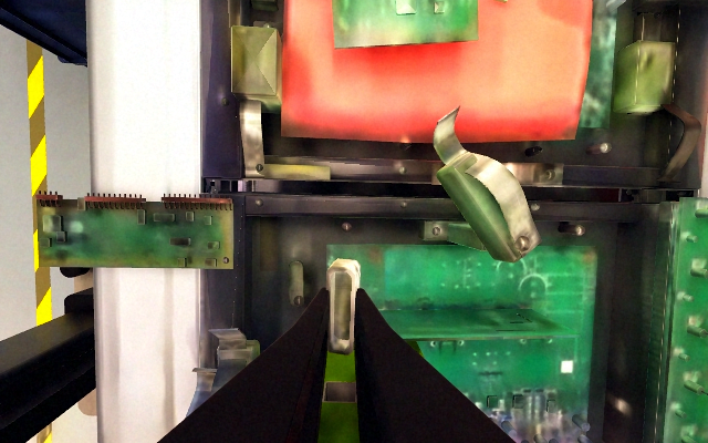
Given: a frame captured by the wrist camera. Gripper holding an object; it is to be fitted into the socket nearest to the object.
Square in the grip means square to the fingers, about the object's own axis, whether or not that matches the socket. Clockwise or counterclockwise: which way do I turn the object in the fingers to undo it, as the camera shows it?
counterclockwise
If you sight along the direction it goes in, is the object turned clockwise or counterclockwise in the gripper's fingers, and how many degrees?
Clockwise, 13 degrees
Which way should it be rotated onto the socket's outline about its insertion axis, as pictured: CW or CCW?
CCW
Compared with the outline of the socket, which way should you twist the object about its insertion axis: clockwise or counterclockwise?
Twist it counterclockwise.
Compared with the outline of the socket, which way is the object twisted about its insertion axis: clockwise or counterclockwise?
It's twisted clockwise.
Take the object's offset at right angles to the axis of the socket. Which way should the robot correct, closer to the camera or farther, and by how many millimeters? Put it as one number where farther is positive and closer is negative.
-4.2 mm
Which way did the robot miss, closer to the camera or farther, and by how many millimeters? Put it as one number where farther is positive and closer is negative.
+4.2 mm
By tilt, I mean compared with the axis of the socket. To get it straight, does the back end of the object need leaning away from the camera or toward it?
Away from the camera
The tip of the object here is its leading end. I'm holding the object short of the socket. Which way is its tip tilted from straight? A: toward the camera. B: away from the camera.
B
